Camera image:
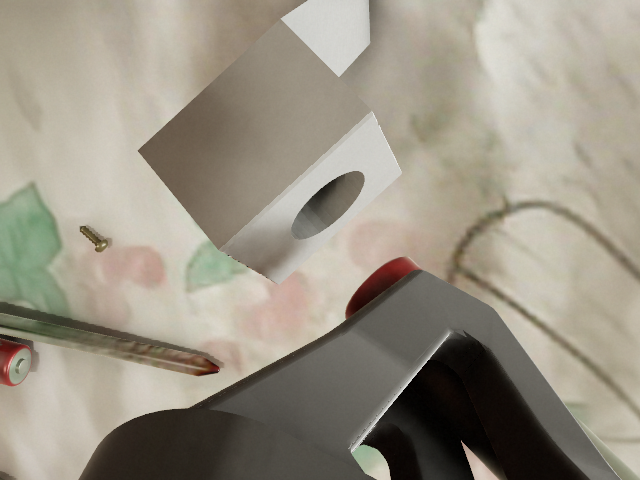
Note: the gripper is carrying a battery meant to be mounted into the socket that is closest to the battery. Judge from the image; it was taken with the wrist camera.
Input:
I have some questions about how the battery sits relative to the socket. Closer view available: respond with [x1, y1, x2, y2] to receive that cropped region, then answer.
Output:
[180, 110, 410, 340]
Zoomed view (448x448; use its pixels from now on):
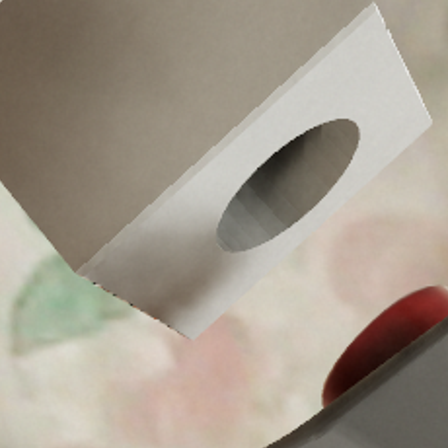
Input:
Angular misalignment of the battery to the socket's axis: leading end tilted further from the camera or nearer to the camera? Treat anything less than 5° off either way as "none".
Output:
none
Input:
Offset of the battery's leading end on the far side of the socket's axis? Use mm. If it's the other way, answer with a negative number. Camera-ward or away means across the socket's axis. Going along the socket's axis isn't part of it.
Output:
0.1
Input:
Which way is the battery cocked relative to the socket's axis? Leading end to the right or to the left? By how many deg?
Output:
left, 3°
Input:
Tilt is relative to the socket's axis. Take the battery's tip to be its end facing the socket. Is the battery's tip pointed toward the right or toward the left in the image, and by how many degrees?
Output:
Toward the left, 3°
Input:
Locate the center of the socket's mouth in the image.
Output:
x=289, y=187
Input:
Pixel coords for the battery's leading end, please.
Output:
x=370, y=333
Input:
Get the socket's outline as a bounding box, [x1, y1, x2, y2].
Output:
[216, 118, 359, 252]
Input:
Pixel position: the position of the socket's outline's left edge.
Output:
x=220, y=249
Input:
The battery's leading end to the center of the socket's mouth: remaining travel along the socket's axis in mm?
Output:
14.2 mm
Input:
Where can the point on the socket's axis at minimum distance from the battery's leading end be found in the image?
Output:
x=398, y=308
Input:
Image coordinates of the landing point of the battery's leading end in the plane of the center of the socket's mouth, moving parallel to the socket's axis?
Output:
x=262, y=212
